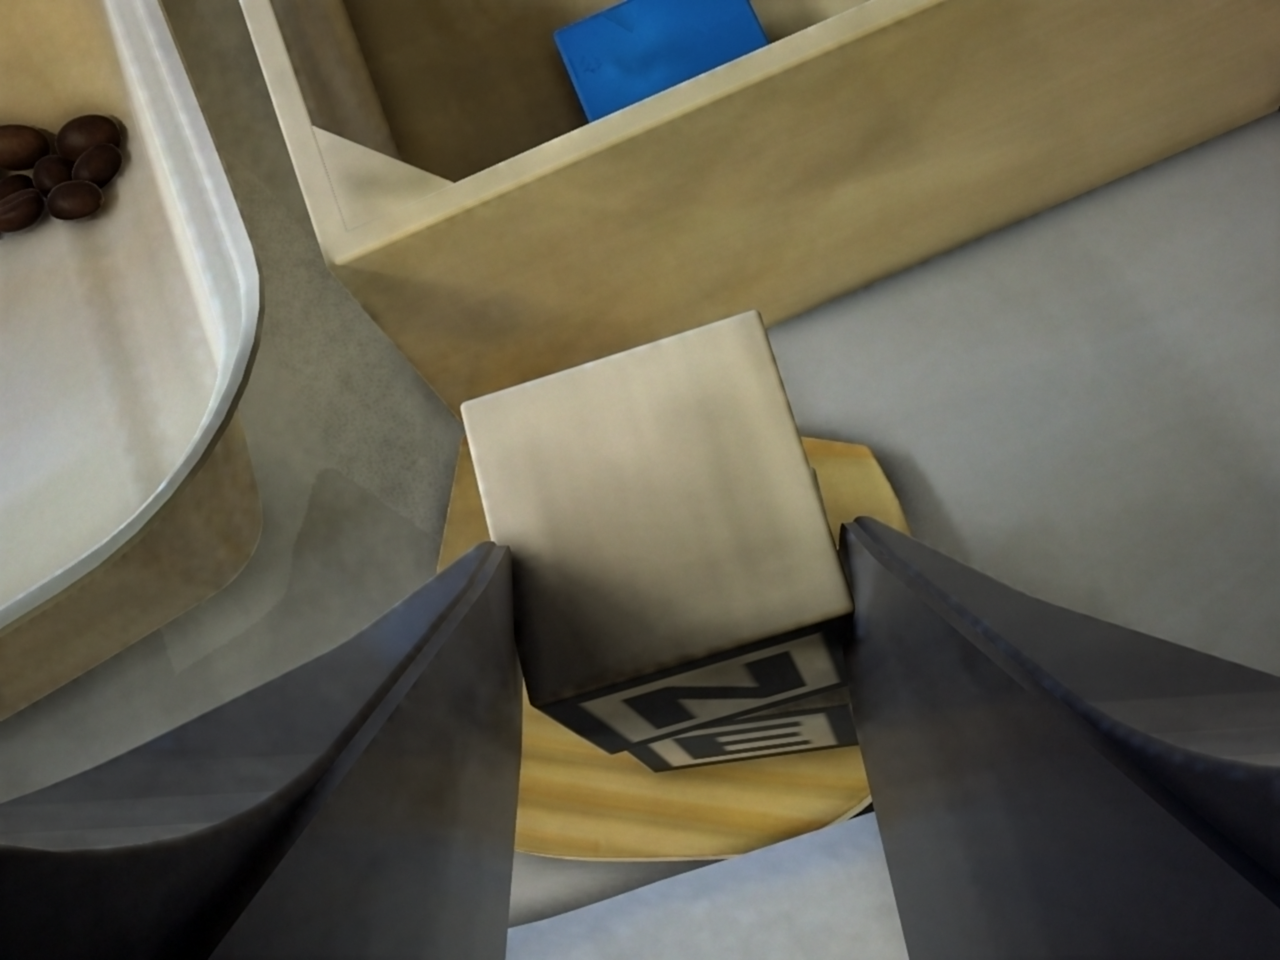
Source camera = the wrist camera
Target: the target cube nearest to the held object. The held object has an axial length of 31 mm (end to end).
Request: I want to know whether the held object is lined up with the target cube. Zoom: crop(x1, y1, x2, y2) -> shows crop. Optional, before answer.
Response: crop(430, 320, 990, 880)
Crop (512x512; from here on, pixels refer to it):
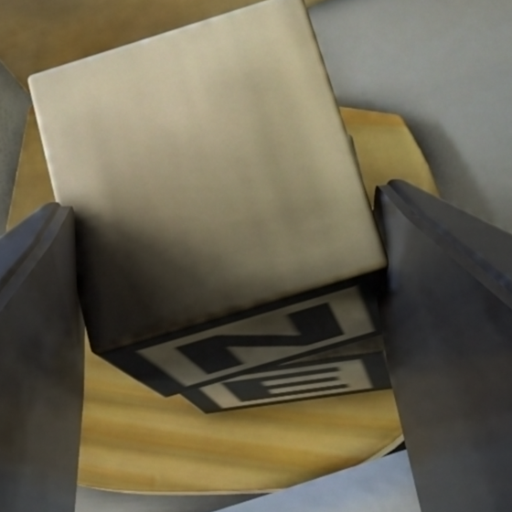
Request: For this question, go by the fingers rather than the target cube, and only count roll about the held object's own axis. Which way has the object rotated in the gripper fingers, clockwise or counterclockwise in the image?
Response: Counterclockwise
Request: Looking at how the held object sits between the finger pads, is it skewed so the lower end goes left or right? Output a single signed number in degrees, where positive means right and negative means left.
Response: 9
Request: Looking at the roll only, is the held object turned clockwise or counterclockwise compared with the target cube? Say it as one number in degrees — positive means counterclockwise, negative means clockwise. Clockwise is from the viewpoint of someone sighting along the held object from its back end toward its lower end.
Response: 8
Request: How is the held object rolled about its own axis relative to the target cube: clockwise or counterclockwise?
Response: counterclockwise
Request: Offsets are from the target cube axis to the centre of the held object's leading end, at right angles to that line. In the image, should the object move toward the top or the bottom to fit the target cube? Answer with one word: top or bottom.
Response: top
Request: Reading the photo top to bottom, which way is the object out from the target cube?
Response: Toward the bottom
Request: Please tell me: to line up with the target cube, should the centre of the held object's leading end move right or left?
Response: left
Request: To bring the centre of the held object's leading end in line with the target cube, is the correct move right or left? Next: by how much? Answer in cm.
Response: left, 0.16 cm
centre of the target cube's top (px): (256, 255)
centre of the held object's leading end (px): (249, 243)
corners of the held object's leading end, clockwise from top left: (104, 166), (332, 94), (407, 328), (163, 400)
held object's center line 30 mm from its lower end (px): (203, 166)
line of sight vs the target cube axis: 16 degrees
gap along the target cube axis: 1.56 cm
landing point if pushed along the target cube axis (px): (268, 273)
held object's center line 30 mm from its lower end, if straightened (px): (201, 166)
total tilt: 0 degrees
